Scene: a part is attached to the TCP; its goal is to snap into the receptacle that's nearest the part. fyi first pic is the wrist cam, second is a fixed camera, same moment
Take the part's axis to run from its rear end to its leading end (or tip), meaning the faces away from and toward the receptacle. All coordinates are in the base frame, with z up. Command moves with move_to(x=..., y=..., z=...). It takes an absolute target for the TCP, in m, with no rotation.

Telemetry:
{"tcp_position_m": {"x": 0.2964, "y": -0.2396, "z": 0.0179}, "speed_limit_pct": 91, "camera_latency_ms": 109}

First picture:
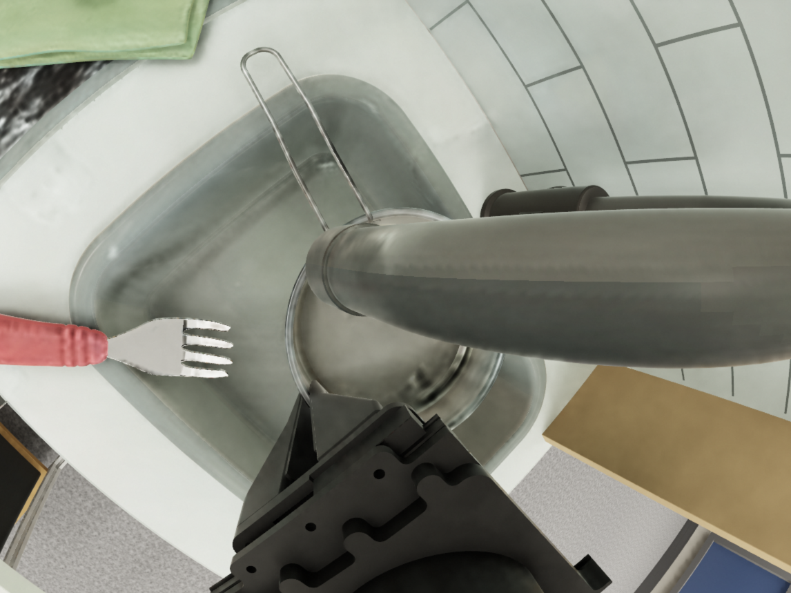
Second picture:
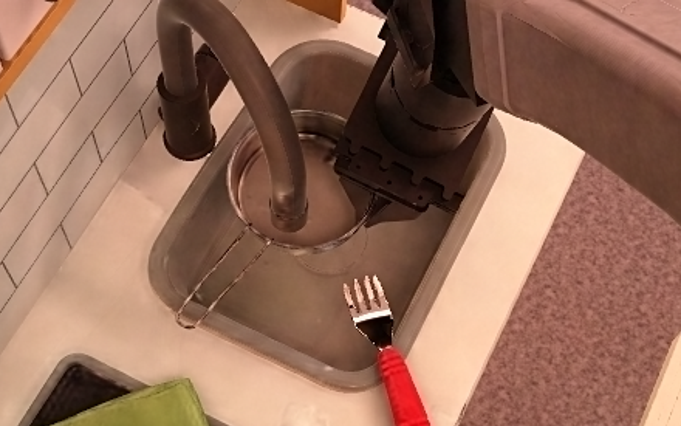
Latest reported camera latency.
109 ms
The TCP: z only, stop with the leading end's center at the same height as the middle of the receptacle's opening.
move_to(x=0.2964, y=-0.2396, z=0.0130)
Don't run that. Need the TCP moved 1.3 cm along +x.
move_to(x=0.3094, y=-0.2396, z=0.0179)
